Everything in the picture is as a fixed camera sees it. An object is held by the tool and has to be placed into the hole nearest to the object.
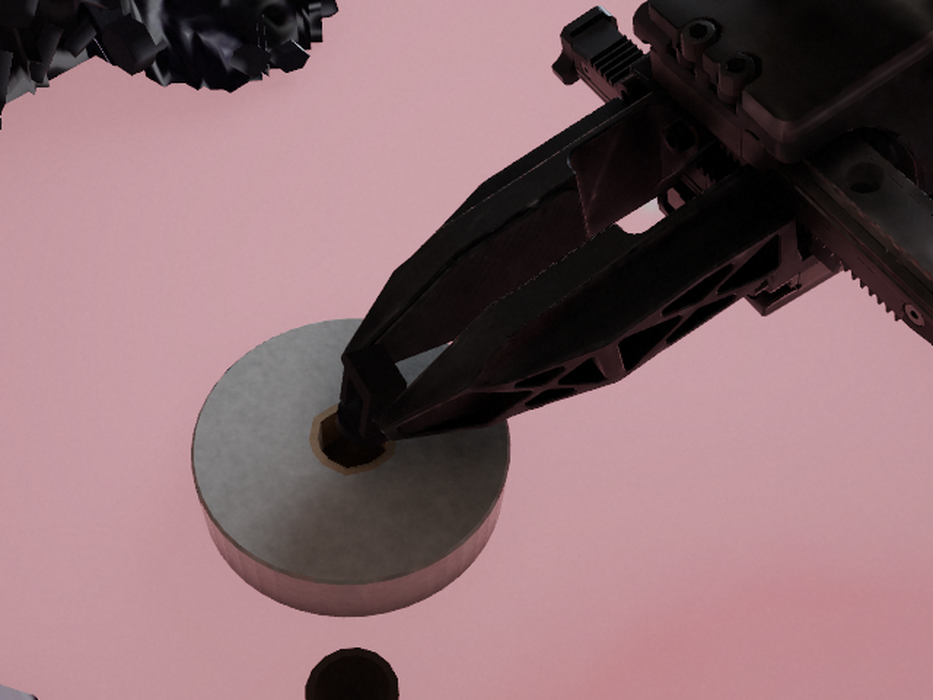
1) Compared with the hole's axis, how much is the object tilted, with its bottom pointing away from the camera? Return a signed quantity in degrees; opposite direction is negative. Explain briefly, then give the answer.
If it were straight, the object would be seen about 35° from end-on
It's seen about 37° from end-on
Its tail end leans 37 - 35 = 2° farther from the camera, so its bottom points closer to the camera
Answer: -2
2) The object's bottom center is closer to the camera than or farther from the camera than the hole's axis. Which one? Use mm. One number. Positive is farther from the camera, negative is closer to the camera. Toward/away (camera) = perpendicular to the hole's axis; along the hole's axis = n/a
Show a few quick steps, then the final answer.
Bottom at (366, 422), hole at (353, 436)
Gap along the axis ≈ 9.0 mm
Pushed straight in, it lands at (367, 449)
Its miss has a component of 13.9 px closer to the camera
Scale that way ≈ 4.32 px/mm
Offset = 13.9 / 4.32 = 3.2 mm
Answer: -3.2
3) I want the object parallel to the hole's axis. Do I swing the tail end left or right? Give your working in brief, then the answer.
Bottom at (366, 422)
10 mm back along its center line: (372, 389)
If it were straight, that would be at (366, 390)
The difference has a component of 6.5 px right
At about 5.65 px/mm, that's 6.5 / 5.65 = 1.2 mm
Its tail end leans asin(1.2 / 10) = 7° that way, so its bottom points left
Answer: left
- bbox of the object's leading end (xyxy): [335, 398, 397, 448]
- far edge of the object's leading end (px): (365, 398)
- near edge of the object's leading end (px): (367, 448)
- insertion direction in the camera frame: [-0.07, 0.63, 0.78]
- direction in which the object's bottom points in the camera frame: [-0.18, 0.65, 0.74]
